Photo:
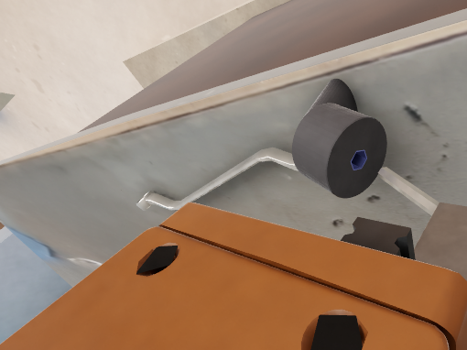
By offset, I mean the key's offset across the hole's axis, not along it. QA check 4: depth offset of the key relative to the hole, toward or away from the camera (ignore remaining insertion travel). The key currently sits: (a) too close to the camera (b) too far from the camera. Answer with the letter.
b
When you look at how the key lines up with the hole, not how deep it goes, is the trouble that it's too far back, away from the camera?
Yes
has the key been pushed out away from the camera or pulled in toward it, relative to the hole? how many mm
pushed out away from the camera, 8.5 mm
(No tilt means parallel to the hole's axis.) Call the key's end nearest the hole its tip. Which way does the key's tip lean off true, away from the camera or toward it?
Away
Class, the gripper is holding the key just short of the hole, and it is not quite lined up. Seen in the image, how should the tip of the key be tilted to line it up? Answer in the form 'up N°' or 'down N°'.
down 5°
